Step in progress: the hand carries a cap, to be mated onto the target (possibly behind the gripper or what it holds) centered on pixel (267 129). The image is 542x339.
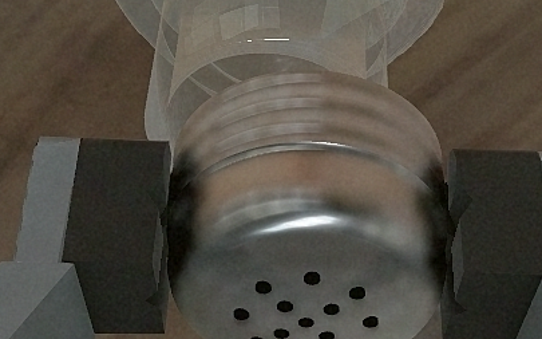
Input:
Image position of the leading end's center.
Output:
[307, 169]
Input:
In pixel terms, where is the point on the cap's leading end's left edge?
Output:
[173, 164]
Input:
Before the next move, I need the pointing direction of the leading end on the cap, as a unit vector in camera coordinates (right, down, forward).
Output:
[0.01, -0.71, 0.70]
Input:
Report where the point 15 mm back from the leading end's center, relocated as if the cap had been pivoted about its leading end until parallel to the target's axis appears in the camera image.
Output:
[304, 267]
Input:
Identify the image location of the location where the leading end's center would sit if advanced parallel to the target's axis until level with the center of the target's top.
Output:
[308, 142]
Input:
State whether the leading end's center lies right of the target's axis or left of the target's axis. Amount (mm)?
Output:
5.2 mm right
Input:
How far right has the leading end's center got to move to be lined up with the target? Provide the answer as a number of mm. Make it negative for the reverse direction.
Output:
-5.2
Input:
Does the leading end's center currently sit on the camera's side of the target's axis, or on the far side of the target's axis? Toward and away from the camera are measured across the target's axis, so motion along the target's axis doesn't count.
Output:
far side
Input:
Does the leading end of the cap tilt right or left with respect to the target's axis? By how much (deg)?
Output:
1° left
